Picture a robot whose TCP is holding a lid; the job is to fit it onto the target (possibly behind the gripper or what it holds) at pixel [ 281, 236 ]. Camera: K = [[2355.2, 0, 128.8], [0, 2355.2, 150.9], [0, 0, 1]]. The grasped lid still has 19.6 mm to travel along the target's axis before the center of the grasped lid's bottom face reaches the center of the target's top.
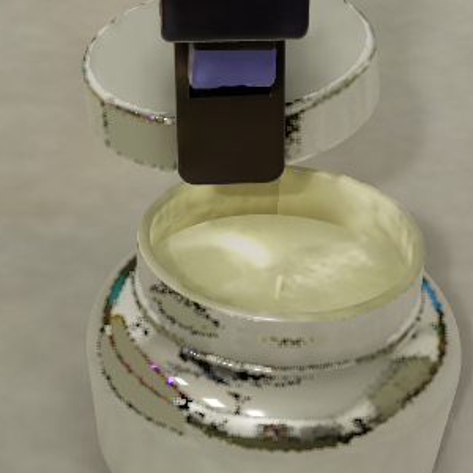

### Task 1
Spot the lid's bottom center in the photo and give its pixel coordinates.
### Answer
(233,99)

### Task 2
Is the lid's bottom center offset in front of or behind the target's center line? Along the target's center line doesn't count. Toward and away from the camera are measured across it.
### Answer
Behind

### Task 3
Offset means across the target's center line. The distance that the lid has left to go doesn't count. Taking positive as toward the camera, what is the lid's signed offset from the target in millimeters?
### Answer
-23 mm

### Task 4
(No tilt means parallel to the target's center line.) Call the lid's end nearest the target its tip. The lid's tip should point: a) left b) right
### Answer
a

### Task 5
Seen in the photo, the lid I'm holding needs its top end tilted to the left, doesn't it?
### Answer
No

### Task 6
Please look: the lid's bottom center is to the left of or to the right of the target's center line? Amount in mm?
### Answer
Left, 12 mm

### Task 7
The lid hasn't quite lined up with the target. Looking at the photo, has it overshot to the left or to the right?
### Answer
It has overshot to the left.

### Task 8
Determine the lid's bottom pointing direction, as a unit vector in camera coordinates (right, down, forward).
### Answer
[0.12, 0.86, 0.50]

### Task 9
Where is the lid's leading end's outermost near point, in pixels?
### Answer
(226,175)

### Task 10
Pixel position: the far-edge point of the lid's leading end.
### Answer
(239,31)

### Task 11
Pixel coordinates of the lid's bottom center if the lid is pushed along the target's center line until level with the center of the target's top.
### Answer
(228,176)
